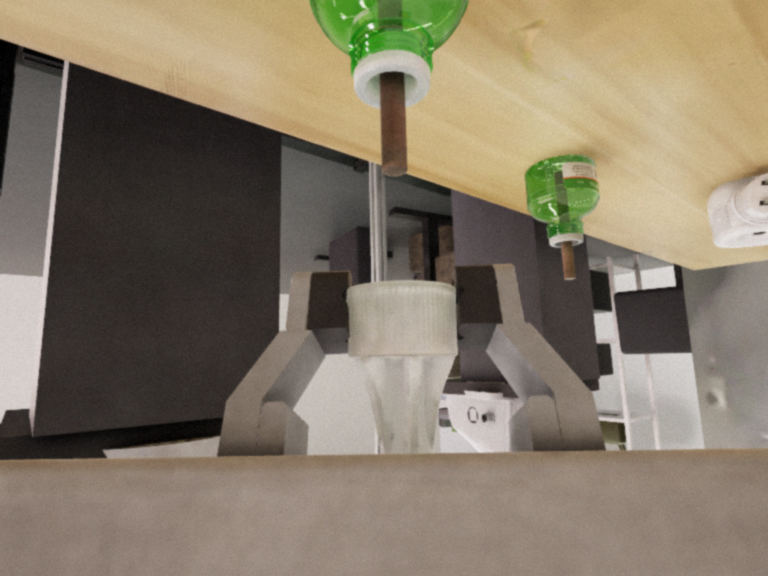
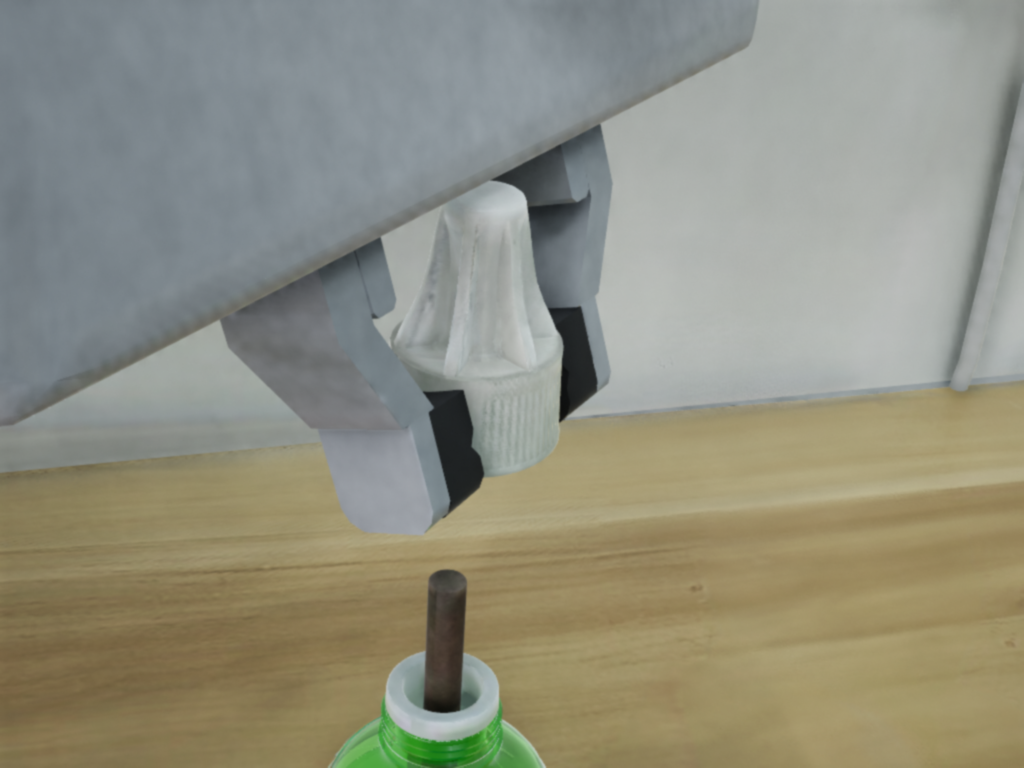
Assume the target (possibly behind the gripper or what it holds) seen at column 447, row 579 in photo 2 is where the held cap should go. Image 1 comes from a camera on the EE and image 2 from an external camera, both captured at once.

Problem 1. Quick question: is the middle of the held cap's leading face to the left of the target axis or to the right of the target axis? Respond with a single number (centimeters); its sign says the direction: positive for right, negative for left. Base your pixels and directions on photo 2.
0.28

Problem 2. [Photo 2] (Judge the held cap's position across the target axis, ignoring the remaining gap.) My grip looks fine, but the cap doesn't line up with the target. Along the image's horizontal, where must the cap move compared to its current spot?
To the left of it.

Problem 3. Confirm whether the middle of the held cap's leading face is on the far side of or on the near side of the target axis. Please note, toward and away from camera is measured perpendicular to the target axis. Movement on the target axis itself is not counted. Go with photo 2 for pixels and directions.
Near side

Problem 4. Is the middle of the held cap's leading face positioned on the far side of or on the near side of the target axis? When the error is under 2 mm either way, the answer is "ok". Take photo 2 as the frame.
ok

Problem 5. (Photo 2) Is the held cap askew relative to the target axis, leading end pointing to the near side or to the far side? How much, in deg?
Near side, 0.5°

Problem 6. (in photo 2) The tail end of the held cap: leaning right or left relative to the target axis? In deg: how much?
Left, 0.2°
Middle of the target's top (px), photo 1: (394, 171)
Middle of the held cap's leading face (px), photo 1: (400, 289)
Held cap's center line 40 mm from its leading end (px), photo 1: (406, 450)
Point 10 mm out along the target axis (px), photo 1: (395, 208)
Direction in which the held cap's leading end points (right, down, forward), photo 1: [-0.03, -0.99, 0.17]
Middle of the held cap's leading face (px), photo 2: (471, 432)
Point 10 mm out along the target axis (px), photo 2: (450, 533)
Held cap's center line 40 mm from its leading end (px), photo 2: (483, 205)
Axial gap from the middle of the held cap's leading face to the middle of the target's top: 3.12 cm
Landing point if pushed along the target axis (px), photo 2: (463, 585)
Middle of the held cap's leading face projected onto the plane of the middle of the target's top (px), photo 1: (396, 176)

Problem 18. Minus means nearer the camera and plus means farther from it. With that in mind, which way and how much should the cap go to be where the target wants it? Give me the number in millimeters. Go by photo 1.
-3.0 mm

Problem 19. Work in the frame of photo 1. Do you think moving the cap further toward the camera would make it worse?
No
